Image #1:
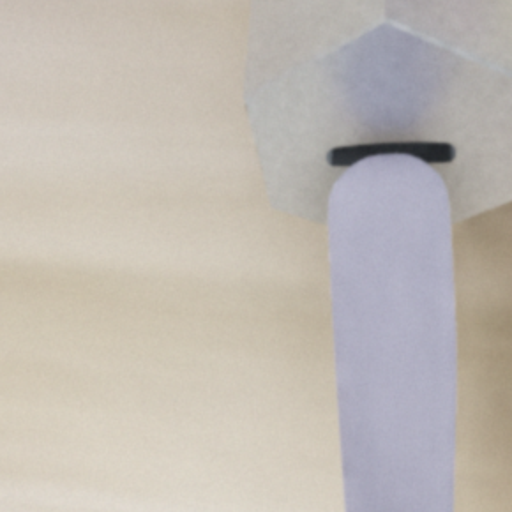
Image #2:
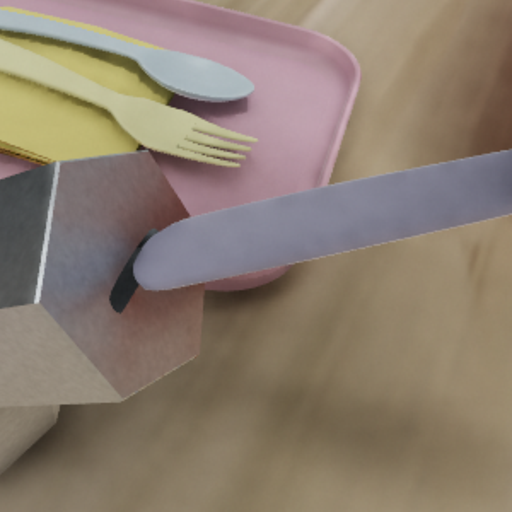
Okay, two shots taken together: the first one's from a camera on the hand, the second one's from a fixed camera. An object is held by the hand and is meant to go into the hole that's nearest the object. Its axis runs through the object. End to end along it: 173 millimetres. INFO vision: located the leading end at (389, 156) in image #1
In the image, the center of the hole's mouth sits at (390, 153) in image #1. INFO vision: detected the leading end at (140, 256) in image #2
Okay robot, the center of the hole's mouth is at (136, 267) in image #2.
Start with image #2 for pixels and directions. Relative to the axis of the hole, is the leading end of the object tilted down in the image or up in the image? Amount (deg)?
down, 0.1°
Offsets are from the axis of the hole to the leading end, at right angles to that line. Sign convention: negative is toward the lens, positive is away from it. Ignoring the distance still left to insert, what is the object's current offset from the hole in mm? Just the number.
-1.6
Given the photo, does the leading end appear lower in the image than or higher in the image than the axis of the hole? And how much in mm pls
higher, 2.0 mm
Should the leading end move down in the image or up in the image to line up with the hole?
down
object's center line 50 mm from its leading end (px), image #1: (390, 430)
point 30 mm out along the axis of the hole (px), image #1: (391, 303)
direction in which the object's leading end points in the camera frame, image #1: [0.01, -0.92, 0.39]
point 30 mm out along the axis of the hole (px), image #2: (264, 244)
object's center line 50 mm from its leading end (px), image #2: (381, 209)
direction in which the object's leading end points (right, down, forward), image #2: [-0.83, 0.15, 0.54]
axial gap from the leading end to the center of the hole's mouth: 2.9 mm
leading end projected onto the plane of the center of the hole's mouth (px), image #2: (129, 258)
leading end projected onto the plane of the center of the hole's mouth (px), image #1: (389, 143)
